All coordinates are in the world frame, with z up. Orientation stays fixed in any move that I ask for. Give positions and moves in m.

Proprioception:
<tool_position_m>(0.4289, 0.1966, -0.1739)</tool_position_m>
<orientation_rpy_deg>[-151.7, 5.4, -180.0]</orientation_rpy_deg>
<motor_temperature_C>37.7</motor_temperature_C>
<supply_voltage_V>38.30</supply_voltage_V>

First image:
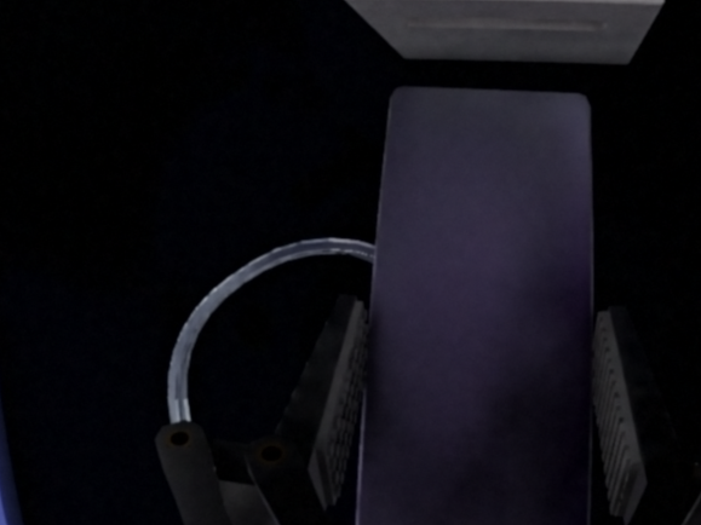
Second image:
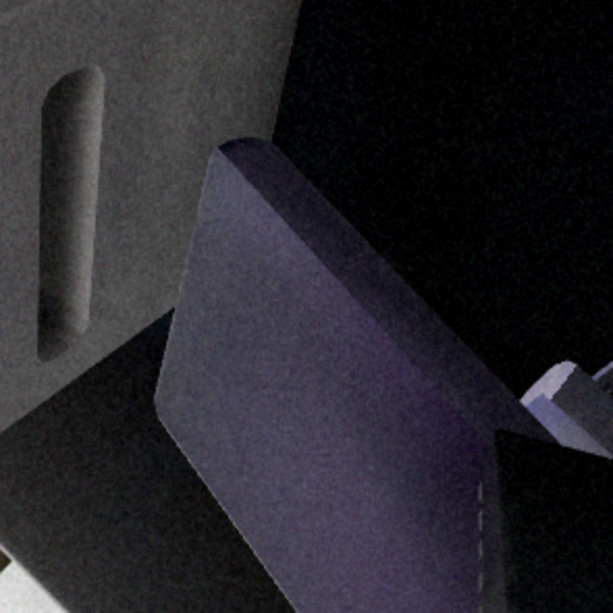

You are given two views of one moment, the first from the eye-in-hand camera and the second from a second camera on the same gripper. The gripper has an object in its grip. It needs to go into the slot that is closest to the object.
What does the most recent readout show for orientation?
[-151.7, 5.4, -180.0]
